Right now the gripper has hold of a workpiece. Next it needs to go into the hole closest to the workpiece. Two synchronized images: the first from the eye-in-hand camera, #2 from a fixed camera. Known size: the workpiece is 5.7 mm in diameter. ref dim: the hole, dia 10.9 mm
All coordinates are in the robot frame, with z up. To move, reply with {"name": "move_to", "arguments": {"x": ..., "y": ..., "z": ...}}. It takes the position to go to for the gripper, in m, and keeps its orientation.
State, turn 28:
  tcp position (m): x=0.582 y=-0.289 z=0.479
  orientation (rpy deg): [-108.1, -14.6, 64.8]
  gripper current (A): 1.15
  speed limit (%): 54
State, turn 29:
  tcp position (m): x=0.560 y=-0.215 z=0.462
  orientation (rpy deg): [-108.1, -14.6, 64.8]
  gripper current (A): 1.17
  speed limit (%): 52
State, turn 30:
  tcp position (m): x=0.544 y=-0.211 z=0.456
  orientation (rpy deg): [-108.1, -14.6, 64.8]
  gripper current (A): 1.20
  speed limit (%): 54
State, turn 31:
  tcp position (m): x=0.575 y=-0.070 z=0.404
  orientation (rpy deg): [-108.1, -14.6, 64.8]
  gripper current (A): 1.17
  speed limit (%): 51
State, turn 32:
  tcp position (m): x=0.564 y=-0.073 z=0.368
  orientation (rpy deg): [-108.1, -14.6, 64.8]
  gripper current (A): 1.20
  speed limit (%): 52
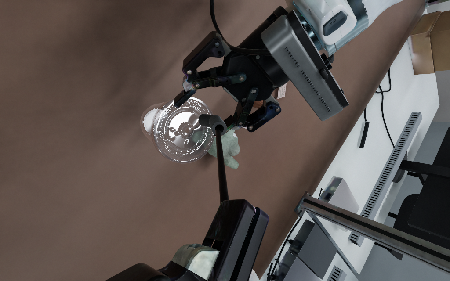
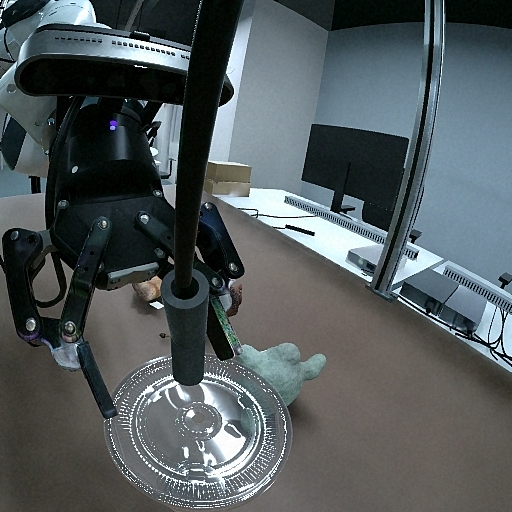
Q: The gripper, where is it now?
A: x=0.564 y=-0.073 z=0.368

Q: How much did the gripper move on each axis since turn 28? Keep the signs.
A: x=-0.018 y=0.216 z=-0.111

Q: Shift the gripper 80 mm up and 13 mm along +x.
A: {"name": "move_to", "arguments": {"x": 0.577, "y": -0.073, "z": 0.448}}

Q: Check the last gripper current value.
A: 1.20 A
